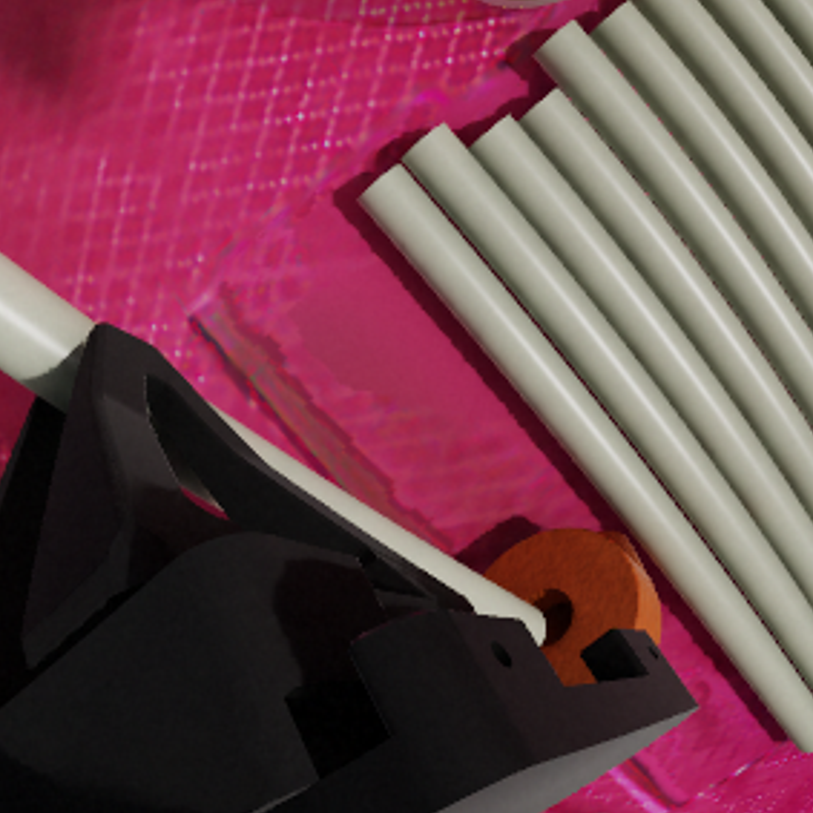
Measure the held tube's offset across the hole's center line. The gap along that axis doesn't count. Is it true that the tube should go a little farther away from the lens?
Yes

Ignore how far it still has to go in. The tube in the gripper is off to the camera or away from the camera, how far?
To the camera, 3 mm.

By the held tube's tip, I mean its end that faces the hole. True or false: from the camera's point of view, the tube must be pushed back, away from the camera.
True

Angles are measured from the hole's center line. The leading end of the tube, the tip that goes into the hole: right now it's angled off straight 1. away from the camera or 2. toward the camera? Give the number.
2

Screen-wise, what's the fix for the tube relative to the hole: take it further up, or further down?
Take it further up on the screen.

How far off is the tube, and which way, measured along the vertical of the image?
8 mm toward the bottom

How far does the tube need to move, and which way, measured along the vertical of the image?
8 mm toward the top

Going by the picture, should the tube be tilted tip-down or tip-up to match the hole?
tip-down

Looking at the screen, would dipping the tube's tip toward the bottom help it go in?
Yes
